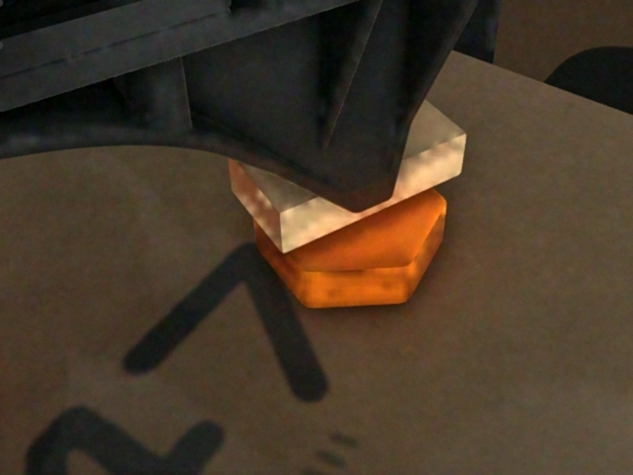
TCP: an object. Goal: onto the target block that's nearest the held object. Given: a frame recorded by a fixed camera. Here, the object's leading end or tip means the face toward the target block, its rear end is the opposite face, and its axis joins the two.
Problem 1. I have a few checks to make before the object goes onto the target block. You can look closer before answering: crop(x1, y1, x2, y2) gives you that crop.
crop(190, 10, 520, 340)
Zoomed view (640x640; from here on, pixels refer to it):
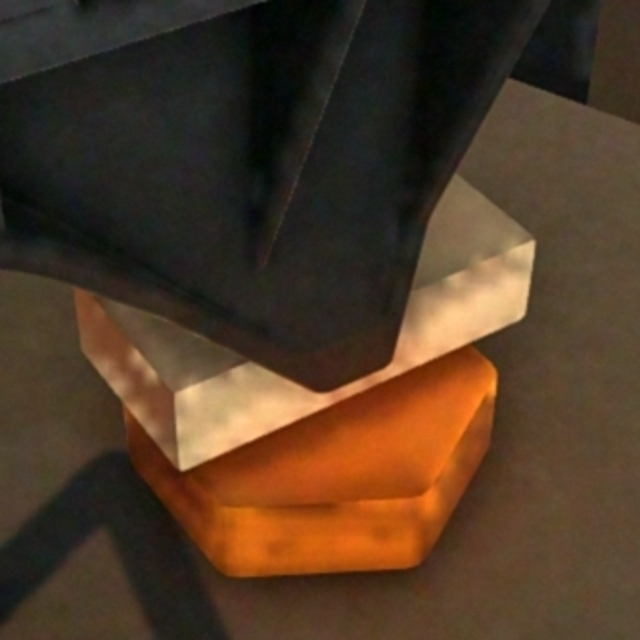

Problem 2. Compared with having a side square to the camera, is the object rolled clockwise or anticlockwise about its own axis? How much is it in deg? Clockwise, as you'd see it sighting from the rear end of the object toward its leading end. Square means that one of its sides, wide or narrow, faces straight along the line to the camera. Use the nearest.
33° anticlockwise

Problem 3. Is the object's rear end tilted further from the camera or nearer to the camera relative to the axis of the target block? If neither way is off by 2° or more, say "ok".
ok

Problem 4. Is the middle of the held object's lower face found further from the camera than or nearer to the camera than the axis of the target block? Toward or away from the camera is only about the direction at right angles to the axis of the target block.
further

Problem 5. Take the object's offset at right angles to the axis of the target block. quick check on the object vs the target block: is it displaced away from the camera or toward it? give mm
away from the camera, 6 mm

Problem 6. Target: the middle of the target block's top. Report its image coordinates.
[310, 378]

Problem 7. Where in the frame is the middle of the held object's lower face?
[304, 335]

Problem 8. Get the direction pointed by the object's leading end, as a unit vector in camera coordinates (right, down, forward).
[0.02, 0.70, 0.71]

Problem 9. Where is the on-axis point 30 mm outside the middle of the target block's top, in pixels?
[309, 208]

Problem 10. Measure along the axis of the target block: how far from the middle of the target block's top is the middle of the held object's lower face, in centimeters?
0.3 cm

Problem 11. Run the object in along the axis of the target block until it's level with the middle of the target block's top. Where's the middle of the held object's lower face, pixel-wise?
[304, 351]
